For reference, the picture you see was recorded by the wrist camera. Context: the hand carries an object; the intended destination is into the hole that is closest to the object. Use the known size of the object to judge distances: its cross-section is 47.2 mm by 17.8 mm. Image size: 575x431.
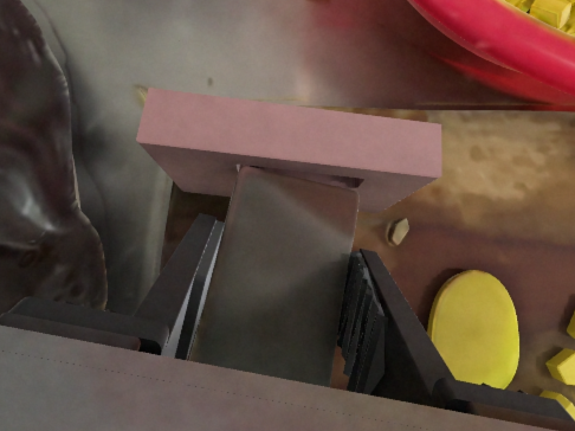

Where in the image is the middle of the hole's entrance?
(299, 176)
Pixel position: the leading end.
(298, 182)
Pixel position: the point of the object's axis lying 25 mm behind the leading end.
(285, 247)
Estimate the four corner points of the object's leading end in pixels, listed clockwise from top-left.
(242, 161), (361, 191), (348, 199), (238, 173)
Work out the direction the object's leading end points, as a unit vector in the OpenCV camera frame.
[0.18, -0.89, 0.42]
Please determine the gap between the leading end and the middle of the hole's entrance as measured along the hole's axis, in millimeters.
2.2
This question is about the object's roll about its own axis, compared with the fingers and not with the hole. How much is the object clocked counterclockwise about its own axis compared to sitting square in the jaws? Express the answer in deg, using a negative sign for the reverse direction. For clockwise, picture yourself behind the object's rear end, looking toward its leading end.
-3
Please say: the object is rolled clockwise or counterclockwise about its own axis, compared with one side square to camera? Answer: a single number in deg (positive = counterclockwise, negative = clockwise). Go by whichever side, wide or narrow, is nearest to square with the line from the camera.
-9
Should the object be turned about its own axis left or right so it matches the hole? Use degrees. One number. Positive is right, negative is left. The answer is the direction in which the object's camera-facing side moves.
-7
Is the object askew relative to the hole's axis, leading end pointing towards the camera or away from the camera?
Away
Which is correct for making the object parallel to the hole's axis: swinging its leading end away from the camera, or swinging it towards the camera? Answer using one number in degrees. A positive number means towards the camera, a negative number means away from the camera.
+3
